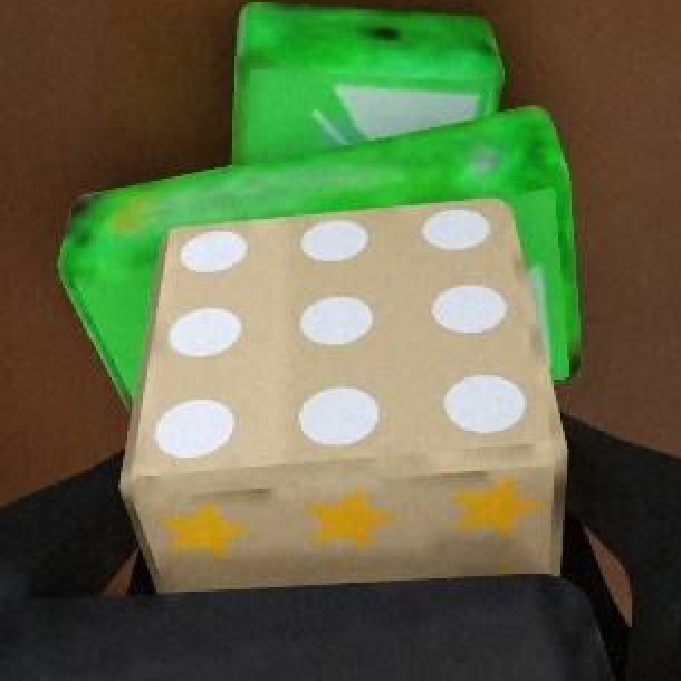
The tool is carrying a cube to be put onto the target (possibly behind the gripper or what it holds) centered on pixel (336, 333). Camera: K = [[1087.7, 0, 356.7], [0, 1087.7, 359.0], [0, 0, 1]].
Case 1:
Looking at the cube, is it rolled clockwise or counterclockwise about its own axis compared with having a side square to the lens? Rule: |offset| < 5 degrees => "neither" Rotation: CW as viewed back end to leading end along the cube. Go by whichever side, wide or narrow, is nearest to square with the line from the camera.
neither
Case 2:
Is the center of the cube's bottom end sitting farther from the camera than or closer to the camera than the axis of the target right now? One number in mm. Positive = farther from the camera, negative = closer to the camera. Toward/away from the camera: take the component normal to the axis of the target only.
-3.7
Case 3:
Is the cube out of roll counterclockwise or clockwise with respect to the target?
Clockwise
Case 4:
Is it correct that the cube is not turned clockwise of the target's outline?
No
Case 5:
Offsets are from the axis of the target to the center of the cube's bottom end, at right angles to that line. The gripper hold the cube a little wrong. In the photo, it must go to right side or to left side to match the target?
Left side
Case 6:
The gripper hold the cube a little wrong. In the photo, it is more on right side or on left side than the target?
Right side
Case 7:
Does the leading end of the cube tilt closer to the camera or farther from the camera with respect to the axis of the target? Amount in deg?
0 degrees
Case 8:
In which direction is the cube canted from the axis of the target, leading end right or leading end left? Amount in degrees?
Right, 1 degree
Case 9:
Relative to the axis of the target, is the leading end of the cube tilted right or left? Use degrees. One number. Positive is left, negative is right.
-1
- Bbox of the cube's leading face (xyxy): [162, 191, 506, 453]
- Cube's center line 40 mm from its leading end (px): x=357, y=523
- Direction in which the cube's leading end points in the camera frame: [-0.03, -0.68, 0.73]
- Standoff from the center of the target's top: 4.9 mm
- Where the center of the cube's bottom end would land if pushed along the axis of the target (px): x=348, y=317
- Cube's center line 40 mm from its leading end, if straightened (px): x=361, y=523
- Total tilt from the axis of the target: 1 degree
